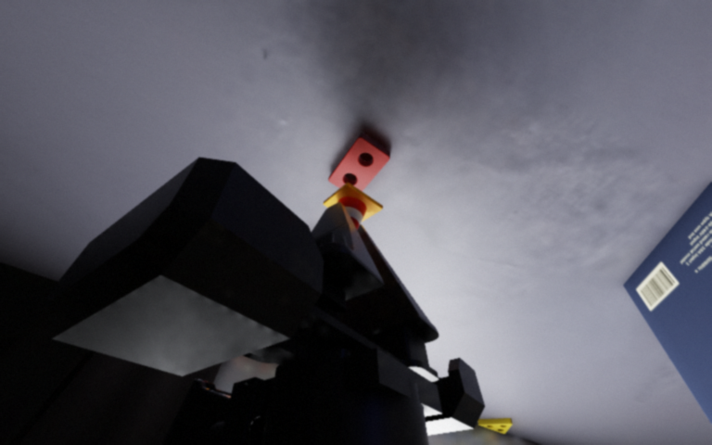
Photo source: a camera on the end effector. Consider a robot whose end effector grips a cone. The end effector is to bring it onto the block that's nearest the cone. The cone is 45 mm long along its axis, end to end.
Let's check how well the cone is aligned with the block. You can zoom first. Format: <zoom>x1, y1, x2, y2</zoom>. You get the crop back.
<zoom>290, 120, 450, 280</zoom>
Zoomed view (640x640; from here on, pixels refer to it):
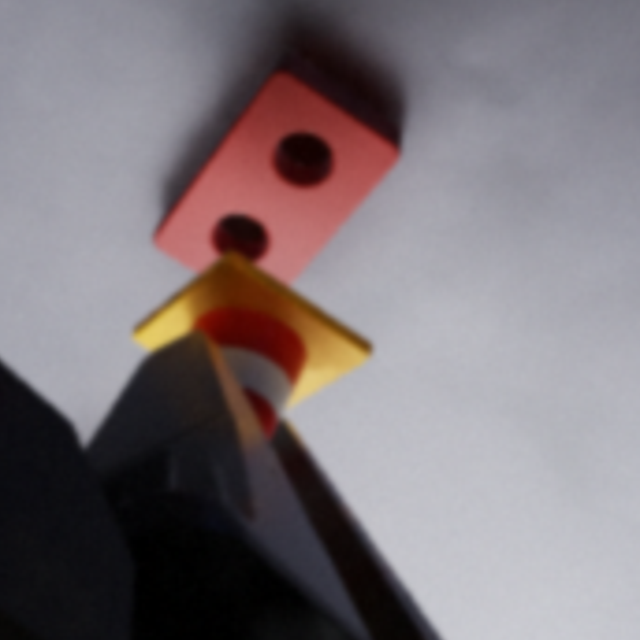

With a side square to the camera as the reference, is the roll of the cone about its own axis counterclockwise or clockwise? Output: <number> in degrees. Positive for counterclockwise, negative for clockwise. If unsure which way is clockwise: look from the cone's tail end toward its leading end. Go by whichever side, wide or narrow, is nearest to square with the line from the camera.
-26

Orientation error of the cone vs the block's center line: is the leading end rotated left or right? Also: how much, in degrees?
0 degrees

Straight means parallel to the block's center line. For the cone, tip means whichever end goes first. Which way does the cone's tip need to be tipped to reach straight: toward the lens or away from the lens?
Away from the lens, by 14°.

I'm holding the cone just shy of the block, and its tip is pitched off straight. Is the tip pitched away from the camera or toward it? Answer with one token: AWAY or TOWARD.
TOWARD

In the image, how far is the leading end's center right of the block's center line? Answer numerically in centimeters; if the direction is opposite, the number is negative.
0.30

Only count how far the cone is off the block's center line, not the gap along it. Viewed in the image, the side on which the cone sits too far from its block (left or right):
Right

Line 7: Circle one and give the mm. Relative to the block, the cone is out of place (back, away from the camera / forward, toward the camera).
Back, away from the camera, 6.4 mm

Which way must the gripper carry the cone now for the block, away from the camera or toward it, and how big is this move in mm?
Toward the camera, 6.4 mm.

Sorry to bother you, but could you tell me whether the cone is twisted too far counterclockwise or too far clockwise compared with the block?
Clockwise

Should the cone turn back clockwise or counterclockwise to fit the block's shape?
counterclockwise

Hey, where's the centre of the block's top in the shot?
(271, 200)

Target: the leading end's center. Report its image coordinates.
(251, 335)

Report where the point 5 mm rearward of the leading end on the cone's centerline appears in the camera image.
(244, 359)

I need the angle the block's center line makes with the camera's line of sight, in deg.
32 degrees

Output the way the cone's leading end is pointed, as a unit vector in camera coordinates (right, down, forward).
[0.21, -0.80, 0.57]

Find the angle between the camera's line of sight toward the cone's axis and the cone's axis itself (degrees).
52 degrees

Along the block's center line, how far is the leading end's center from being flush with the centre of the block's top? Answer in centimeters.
2.95 cm

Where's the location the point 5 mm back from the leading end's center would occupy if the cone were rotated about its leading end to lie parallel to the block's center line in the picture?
(246, 354)

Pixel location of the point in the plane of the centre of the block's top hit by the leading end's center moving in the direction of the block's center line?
(279, 235)

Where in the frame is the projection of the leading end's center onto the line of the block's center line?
(241, 299)
